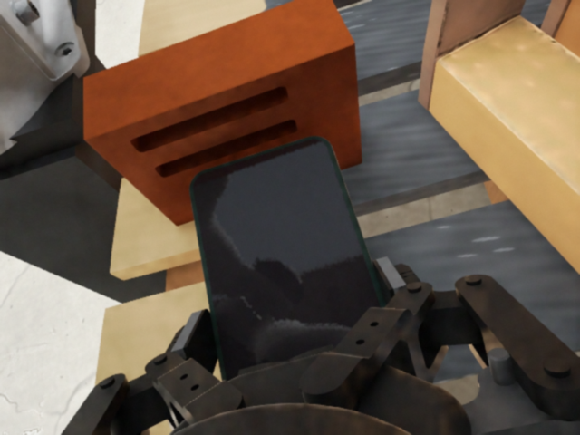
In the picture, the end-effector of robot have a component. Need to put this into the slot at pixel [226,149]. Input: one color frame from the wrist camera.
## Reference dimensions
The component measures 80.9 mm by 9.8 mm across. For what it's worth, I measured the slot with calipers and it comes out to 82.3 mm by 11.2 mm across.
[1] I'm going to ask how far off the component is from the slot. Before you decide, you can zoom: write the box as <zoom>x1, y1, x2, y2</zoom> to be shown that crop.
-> <zoom>110, 70, 440, 400</zoom>
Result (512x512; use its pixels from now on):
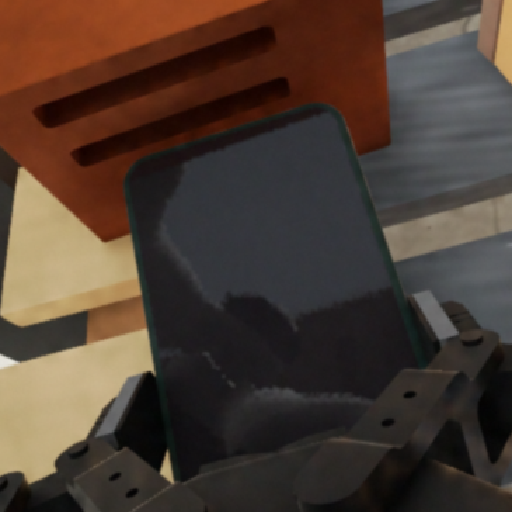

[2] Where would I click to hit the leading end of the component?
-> (228, 134)

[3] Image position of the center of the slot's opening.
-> (181, 123)

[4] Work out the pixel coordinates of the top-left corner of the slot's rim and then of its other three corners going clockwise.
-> (67, 151), (286, 74), (292, 95), (82, 168)

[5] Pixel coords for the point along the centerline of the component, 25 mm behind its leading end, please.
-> (244, 195)

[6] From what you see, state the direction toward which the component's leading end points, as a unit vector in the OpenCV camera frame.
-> [-0.24, -0.90, 0.37]

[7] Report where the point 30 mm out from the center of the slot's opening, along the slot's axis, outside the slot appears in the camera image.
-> (197, 190)

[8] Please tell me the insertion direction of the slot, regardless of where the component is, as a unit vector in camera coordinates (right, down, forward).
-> [-0.26, -0.84, 0.48]

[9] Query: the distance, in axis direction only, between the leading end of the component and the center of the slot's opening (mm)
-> 8.9

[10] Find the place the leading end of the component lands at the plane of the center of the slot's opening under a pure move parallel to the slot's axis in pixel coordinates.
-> (223, 115)

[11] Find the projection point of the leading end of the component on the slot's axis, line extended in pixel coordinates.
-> (185, 142)

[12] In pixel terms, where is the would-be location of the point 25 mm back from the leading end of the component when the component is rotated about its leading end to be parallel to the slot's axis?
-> (244, 190)

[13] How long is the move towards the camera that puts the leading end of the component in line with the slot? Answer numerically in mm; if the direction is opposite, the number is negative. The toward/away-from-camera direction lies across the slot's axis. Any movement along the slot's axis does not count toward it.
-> 1.4

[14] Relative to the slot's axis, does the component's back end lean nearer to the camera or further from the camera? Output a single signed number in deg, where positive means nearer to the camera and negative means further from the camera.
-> -7

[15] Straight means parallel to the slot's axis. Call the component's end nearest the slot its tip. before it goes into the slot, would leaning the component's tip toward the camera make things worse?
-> yes

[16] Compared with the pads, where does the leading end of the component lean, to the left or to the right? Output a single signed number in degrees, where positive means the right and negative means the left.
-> 0

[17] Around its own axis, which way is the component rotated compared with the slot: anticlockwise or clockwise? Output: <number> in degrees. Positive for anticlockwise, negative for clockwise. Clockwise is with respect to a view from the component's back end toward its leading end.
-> 0
